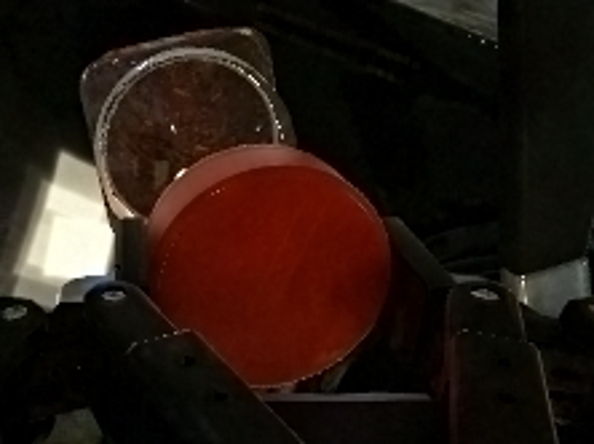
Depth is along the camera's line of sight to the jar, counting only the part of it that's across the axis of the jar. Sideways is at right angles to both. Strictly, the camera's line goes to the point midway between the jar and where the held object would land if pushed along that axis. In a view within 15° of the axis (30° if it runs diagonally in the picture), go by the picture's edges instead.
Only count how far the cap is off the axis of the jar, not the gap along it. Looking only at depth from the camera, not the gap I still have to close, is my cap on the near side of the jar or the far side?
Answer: It's on the far side.

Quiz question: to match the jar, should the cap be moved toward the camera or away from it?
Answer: Toward it

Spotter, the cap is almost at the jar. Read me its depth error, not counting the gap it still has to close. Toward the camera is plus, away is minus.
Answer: -26 mm

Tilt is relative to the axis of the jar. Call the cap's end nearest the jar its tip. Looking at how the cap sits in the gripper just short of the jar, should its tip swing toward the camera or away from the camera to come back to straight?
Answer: Its tip should swing 5° away from the camera.
